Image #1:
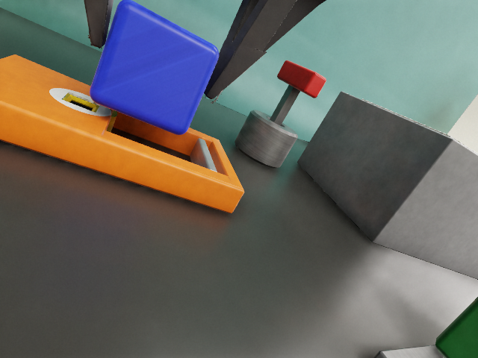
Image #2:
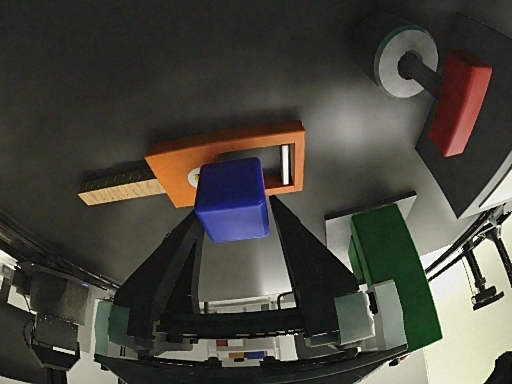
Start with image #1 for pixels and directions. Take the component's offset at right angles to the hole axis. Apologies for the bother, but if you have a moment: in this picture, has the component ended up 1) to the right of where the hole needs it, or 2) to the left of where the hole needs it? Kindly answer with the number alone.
2

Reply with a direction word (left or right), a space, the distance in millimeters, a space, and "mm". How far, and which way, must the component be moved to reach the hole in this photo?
right 17.0 mm

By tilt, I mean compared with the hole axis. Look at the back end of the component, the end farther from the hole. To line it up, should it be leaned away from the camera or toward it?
Toward it

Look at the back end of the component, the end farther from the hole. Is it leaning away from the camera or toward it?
Away
